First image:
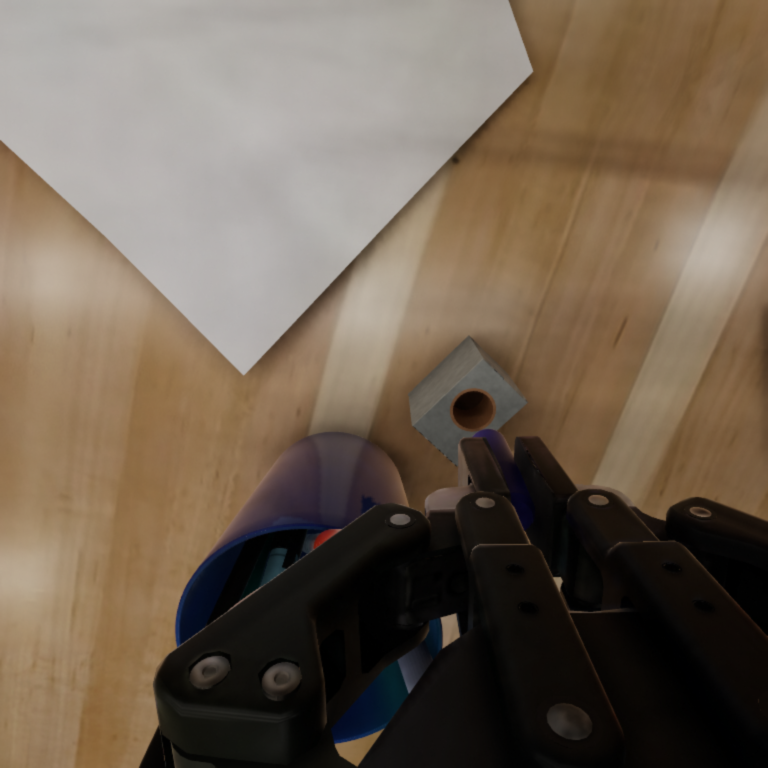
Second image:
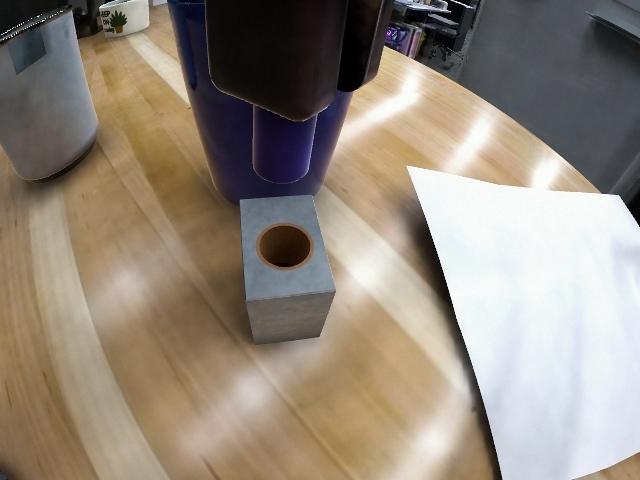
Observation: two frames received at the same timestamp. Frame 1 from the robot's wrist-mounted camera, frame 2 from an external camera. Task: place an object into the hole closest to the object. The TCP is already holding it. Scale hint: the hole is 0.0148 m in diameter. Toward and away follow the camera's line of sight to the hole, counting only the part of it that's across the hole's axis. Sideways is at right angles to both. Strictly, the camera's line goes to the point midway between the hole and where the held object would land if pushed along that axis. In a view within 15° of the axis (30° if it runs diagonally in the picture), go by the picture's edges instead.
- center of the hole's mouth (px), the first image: (472, 410)
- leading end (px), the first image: (487, 446)
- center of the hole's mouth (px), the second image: (284, 245)
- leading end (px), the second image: (280, 166)
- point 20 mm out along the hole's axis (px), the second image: (287, 196)
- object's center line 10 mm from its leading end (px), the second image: (283, 128)
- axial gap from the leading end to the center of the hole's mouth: 29 mm
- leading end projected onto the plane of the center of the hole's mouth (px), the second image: (278, 243)
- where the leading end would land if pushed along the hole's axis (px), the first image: (474, 415)
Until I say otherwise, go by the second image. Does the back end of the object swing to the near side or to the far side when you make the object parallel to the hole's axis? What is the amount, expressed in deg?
0.2° to the near side
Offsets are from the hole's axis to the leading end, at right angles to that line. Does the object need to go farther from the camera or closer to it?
Closer to the camera, by 1 mm.
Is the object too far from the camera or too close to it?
Too far from the camera, by 1 mm.
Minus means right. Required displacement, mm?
-2 mm
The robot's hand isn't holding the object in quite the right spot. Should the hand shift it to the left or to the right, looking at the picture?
It should shift it to the right.
